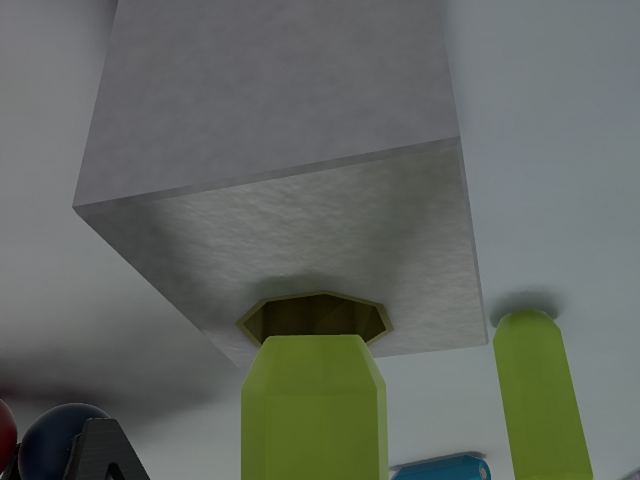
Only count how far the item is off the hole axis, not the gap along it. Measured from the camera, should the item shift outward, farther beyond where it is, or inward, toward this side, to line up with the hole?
Outward
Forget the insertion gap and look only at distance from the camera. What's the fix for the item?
Move it away from the camera.
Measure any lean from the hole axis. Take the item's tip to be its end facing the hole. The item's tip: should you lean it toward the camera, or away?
away
